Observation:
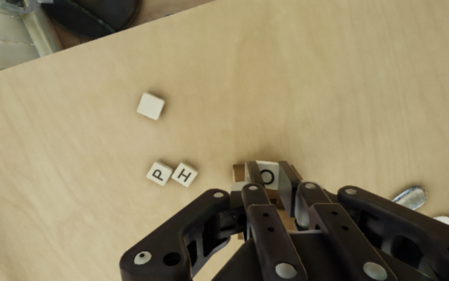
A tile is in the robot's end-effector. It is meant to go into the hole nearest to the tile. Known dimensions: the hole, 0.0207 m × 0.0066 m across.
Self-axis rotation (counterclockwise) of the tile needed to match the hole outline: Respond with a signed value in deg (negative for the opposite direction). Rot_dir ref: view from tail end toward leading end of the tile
17

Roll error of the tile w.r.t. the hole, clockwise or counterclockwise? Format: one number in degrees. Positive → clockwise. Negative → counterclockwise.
17

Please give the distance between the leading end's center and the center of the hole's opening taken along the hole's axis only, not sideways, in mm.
9 mm

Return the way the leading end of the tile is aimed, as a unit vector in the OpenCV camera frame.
[0.01, 0.95, 0.30]

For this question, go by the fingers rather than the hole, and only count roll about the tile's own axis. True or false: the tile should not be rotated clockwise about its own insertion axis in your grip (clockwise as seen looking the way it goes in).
True

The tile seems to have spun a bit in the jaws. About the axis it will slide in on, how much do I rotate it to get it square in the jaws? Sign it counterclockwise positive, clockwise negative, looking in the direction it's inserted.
17°

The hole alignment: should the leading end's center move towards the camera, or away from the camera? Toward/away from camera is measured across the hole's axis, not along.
towards

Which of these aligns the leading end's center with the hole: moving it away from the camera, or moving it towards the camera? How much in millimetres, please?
towards, 5 mm

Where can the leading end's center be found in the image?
(266, 187)

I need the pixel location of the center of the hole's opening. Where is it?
(263, 201)

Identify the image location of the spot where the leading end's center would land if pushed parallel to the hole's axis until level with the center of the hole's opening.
(265, 198)

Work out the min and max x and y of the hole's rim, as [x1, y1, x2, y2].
[248, 198, 279, 203]

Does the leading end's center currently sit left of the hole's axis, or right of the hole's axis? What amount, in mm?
right, 1 mm
